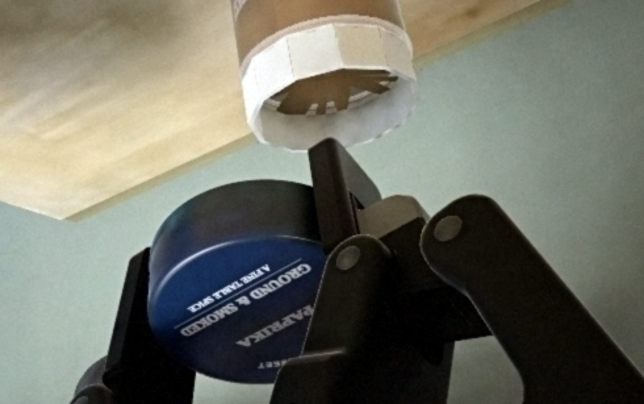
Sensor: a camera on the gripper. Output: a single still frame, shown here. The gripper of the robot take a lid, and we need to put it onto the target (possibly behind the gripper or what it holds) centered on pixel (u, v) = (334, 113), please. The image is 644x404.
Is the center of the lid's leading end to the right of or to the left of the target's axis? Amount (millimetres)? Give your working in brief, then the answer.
Leading end at [261, 262], target at [334, 113]
Gap along the axis ≈ 38.7 mm
Pushed straight on, it lands at [241, 118]
Its miss has a component of 93.2 px left
Scale that way ≈ 3.87 px/mm
Offset = 93.2 / 3.87 = 24.1 mm
Final answer: left, 24.1 mm
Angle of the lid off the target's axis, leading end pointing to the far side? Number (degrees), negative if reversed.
+24
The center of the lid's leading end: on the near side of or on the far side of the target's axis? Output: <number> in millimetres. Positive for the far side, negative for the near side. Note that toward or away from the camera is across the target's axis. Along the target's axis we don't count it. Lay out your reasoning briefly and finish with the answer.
Leading end at [261, 262], target at [334, 113]
Gap along the axis ≈ 38.7 mm
Pushed straight on, it lands at [241, 118]
Its miss has a component of 11.1 px to the near side
Scale that way ≈ 1.86 px/mm
Offset = 11.1 / 1.86 = 6.0 mm
Final answer: -6.0
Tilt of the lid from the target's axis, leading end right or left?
right
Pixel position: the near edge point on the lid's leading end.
[244, 179]
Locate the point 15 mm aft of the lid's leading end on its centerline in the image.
[264, 313]
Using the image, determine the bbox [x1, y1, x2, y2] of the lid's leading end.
[150, 178, 372, 332]
